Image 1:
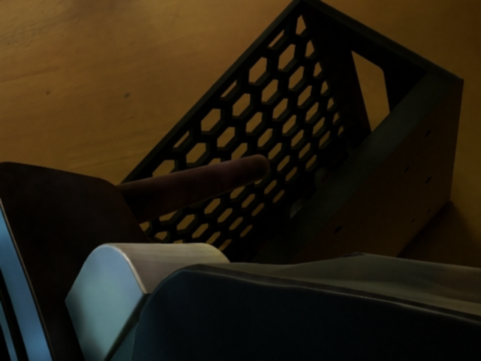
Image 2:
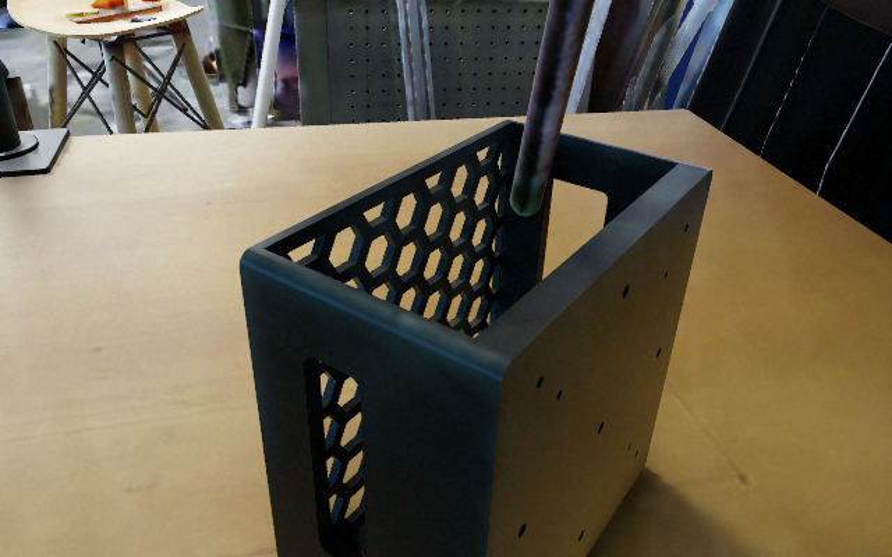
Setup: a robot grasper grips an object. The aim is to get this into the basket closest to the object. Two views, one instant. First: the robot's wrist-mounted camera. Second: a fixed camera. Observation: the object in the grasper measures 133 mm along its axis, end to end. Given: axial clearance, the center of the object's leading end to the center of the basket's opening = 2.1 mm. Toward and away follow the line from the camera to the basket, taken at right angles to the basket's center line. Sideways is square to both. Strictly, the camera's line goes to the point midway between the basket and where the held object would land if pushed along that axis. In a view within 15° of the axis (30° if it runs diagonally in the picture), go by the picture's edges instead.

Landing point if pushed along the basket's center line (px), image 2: [523, 213]
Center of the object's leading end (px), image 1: [260, 166]
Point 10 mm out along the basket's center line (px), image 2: [500, 168]
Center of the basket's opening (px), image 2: [498, 200]
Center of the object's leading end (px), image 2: [524, 206]
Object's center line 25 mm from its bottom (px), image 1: [234, 174]
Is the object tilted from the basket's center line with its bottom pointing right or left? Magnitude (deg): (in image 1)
19 degrees right
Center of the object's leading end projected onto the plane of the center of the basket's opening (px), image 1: [262, 169]
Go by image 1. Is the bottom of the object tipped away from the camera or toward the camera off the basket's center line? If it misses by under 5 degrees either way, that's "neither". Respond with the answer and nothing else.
Away
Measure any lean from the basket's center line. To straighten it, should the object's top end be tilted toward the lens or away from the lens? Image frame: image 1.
Away from the lens, 21 degrees.
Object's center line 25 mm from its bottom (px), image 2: [538, 146]
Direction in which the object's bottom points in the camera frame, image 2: [-0.05, 0.52, 0.85]
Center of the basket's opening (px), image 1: [250, 149]
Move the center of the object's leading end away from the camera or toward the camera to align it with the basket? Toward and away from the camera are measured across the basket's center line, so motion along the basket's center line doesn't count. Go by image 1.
Away
